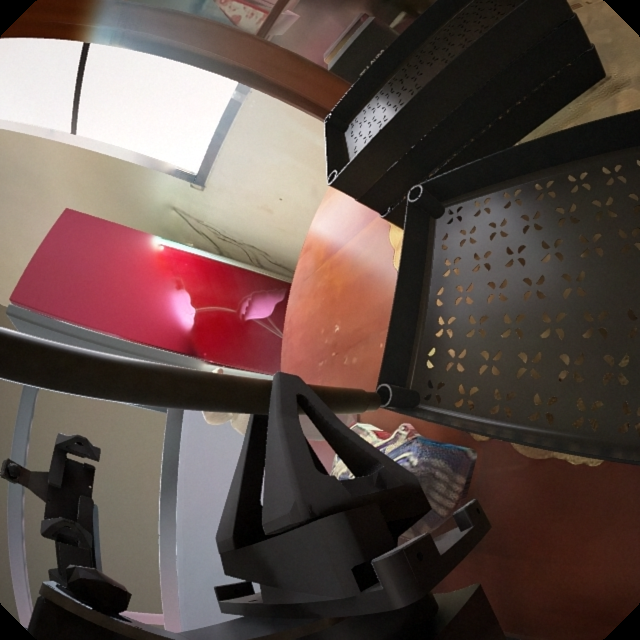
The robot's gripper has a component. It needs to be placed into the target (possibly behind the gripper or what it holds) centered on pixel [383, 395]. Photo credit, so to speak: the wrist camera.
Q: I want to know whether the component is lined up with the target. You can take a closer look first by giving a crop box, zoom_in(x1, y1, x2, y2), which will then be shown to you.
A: zoom_in(320, 350, 420, 450)
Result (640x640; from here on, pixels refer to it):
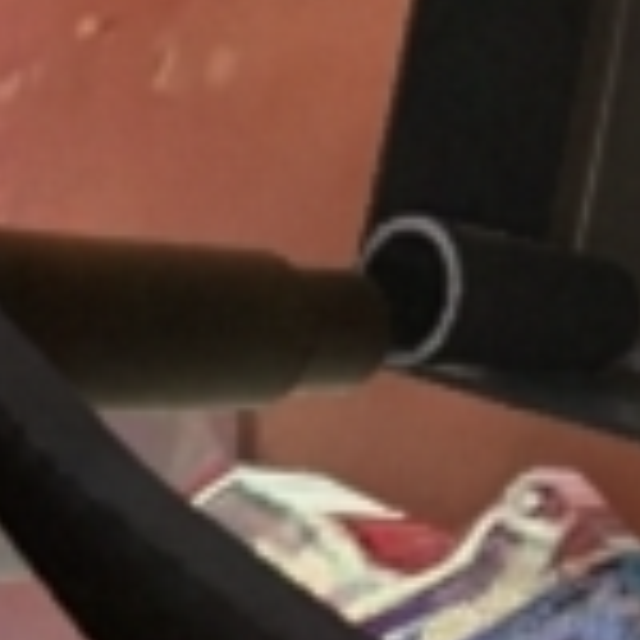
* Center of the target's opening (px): (403, 292)
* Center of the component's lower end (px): (342, 329)
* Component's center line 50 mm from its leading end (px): (29, 322)
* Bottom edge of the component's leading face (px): (334, 390)
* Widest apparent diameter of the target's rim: 123 px
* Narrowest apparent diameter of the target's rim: 86 px
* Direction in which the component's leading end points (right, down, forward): [0.69, 0.22, 0.69]
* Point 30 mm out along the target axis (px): (197, 259)
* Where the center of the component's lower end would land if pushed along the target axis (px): (404, 337)
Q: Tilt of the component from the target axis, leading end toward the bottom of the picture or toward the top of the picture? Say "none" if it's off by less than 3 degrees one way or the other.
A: Up
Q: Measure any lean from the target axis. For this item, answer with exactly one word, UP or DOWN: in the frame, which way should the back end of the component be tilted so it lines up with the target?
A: UP
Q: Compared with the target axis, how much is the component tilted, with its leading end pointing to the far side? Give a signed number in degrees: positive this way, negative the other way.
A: 13.8
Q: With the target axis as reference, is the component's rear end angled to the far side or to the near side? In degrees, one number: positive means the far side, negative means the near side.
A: -13.8
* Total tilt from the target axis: 14.3 degrees
